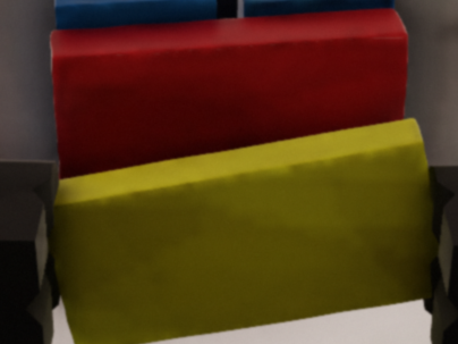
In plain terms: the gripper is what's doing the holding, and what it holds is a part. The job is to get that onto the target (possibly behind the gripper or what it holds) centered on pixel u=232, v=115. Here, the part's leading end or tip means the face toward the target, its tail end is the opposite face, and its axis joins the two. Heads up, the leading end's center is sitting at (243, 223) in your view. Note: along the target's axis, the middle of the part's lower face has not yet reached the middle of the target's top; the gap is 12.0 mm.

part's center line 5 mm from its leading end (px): (244, 244)
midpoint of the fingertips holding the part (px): (241, 204)
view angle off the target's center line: 32°
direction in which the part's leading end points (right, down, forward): [0.02, -0.33, 0.94]
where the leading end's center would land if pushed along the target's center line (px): (230, 166)

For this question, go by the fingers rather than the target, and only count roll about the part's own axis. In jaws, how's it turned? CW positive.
-11°

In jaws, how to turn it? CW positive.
+11°

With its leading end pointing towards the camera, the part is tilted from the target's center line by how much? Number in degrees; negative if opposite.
-10

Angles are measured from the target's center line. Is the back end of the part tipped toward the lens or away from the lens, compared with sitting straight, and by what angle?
Toward the lens, 10°

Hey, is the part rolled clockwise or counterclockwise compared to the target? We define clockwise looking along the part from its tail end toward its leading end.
counterclockwise

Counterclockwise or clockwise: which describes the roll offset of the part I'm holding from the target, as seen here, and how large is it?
Counterclockwise, 10°.

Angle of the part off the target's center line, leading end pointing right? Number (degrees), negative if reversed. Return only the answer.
6

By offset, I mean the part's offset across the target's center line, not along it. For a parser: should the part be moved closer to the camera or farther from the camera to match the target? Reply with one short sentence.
It should be moved closer to the camera.
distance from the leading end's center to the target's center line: 7.4 mm
